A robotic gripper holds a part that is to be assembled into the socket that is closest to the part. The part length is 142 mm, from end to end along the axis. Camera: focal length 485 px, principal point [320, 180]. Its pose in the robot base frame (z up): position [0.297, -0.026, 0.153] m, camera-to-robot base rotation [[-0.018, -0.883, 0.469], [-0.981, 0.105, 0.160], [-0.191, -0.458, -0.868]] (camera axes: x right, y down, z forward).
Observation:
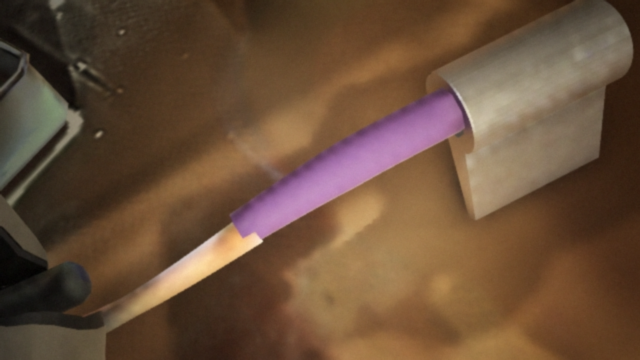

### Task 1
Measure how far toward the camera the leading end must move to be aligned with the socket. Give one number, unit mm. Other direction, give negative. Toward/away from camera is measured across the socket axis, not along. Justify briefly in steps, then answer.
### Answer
Leading end at [451, 109], socket at [448, 114]
Gap along the axis ≈ 0.7 mm
Pushed straight in, it lands at [453, 108]
Its miss has a component of 7.0 px toward the camera
Scale that way ≈ 1.3 px/mm
Offset = 7.0 / 1.3 = 5.4 mm
Final answer: -5.4

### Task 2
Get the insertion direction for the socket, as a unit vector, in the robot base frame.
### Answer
[0.40, -0.92, 0.00]

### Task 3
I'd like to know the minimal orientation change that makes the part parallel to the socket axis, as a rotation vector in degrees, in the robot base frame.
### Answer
[1, 0, 0]

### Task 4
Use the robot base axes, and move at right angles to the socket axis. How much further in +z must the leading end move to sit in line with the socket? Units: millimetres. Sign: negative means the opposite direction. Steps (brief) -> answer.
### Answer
Move down in the image ≈ 0.8 mm, along [-0.79, -0.35, -0.50]
Move away from the camera ≈ 5.4 mm, along [0.46, 0.20, -0.87]
z: 0.8 × -0.5 + 5.4 × -0.87 = -5.1 mm
Final answer: -5.1

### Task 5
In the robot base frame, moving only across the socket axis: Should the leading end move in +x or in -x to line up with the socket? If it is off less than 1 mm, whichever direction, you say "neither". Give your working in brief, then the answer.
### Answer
Move down in the image ≈ 0.8 mm, along [-0.79, -0.35, -0.50]
Move away from the camera ≈ 5.4 mm, along [0.46, 0.20, -0.87]
x: 0.8 × -0.79 + 5.4 × 0.46 = 1.9 mm
Final answer: +x

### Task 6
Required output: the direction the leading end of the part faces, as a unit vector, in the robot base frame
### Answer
[0.40, -0.91, 0.01]

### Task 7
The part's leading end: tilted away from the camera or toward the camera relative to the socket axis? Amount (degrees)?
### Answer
0°

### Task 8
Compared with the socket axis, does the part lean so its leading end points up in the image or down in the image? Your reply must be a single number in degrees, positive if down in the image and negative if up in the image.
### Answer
-1

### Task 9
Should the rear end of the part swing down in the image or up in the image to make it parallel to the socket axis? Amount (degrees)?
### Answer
Up, 1°
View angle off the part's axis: 71°
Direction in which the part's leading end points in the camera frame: [0.89, -0.46, 0.03]
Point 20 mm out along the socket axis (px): [383, 147]
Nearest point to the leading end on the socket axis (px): [446, 115]
